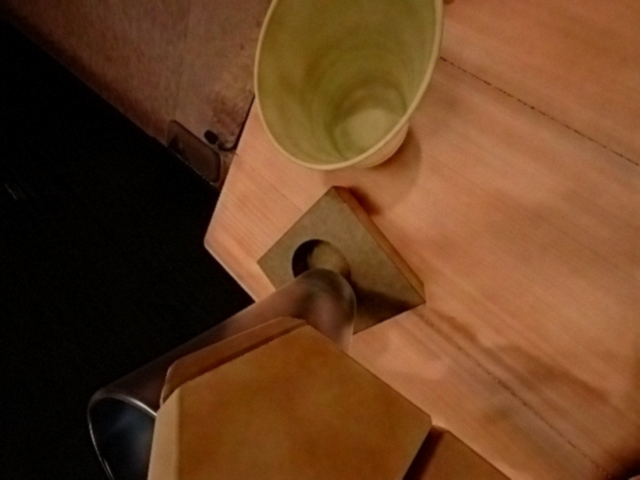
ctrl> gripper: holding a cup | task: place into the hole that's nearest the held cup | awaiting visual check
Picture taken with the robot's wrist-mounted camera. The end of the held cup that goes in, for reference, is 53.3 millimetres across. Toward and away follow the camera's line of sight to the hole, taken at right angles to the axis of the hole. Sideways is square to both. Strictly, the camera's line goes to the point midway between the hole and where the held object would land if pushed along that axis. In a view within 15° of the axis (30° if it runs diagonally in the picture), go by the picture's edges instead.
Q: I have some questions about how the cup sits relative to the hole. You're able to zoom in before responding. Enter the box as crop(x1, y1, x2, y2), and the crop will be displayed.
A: crop(270, 220, 420, 370)
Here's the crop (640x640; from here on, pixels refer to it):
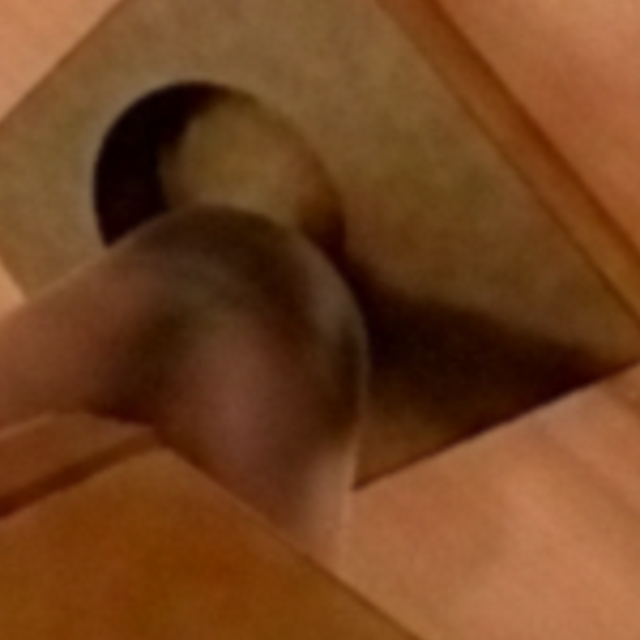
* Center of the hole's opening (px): (210, 217)
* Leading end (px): (234, 328)
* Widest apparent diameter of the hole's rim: 281 px
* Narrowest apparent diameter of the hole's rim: 231 px
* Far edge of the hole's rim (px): (136, 297)
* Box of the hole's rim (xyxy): [93, 82, 344, 345]
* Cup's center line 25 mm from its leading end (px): (179, 413)
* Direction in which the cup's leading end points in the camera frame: [0.35, -0.23, 0.91]
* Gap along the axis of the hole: 20 mm
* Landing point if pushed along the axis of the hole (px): (274, 279)
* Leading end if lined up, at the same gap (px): (162, 258)

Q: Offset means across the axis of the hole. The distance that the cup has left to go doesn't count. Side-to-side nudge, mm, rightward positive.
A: -18 mm

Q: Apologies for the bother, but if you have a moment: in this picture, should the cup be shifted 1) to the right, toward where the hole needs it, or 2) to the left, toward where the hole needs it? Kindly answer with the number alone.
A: 2
